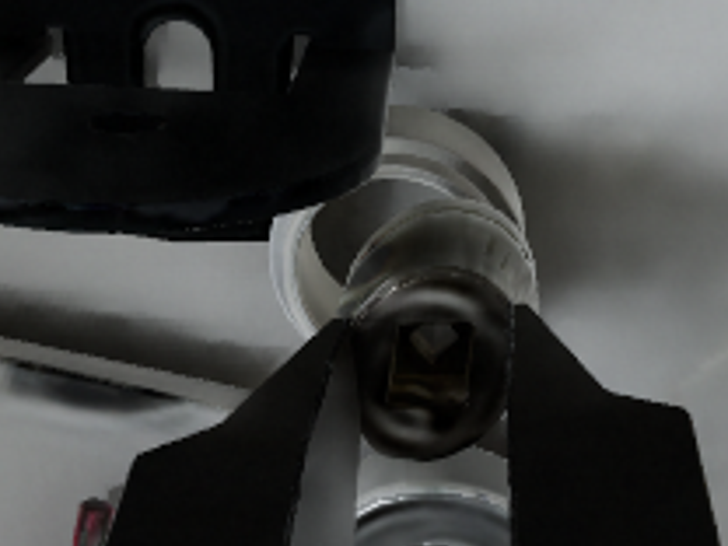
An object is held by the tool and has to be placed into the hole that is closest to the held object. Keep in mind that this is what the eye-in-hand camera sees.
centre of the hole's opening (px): (397, 273)
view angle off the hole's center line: 20.3°

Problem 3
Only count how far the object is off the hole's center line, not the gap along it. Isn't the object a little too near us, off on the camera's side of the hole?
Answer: Yes

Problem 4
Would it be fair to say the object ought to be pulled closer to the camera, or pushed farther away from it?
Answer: pushed

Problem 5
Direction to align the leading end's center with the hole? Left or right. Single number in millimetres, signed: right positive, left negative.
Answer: -4.5

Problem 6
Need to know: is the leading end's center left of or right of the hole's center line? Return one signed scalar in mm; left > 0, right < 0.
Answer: -4.5
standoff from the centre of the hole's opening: 10.6 mm

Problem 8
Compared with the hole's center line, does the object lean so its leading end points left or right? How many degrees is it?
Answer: 0.9° right
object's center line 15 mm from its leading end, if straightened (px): (438, 355)
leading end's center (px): (440, 294)
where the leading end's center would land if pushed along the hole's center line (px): (442, 257)
